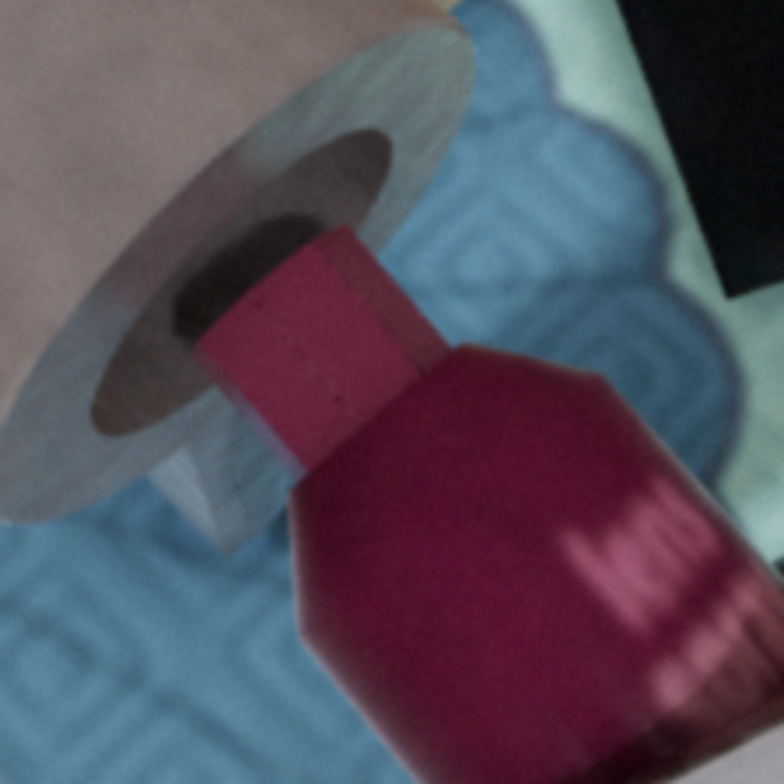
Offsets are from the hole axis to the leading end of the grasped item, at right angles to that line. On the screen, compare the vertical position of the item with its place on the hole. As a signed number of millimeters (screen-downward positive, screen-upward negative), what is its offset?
-0.9 mm

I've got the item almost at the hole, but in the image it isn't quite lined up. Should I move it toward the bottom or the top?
bottom

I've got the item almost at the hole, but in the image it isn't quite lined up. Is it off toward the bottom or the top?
top

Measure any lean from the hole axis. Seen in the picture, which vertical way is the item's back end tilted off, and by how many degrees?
Down, 5.4°

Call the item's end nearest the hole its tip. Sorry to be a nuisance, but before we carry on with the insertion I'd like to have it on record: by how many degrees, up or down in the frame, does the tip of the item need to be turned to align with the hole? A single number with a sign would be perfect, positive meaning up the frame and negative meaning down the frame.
-5.4°

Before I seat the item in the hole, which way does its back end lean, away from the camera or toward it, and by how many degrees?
Away from the camera, by 9.0 degrees.

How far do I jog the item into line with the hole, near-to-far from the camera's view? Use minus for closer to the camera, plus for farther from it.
+3.4 mm

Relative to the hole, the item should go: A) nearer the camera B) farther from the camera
B
